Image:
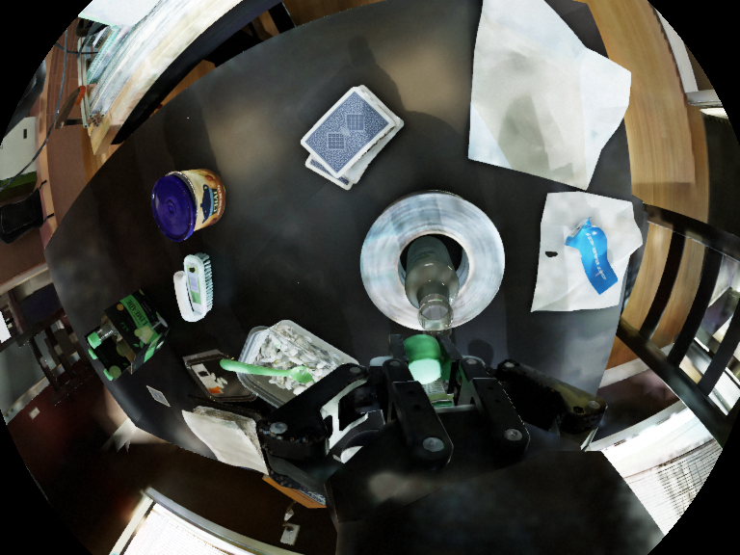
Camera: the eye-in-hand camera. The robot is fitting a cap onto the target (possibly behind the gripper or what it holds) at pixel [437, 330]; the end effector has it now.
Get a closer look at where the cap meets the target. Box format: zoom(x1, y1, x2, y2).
zoom(380, 290, 490, 400)
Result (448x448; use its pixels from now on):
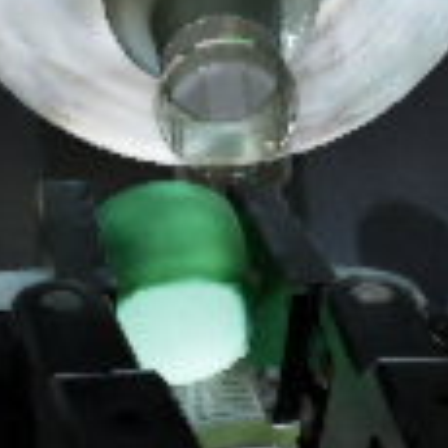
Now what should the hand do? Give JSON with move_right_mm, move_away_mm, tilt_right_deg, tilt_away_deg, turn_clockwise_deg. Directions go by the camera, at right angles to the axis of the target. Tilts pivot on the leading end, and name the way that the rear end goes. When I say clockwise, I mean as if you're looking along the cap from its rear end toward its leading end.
{"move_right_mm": 12.1, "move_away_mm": -3.5, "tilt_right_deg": -8, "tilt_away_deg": -8, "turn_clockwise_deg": 0}
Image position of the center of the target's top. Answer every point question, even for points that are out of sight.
x=232, y=163
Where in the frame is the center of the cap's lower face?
x=158, y=242
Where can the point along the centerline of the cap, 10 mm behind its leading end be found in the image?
x=167, y=290
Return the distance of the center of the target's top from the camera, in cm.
17.9 cm
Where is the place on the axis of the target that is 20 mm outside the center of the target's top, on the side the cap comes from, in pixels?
x=240, y=239
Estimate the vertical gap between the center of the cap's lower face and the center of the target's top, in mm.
15
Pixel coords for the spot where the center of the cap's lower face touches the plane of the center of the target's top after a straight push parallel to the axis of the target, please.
x=159, y=186
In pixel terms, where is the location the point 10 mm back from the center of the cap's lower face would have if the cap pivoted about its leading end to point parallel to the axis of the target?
x=158, y=284
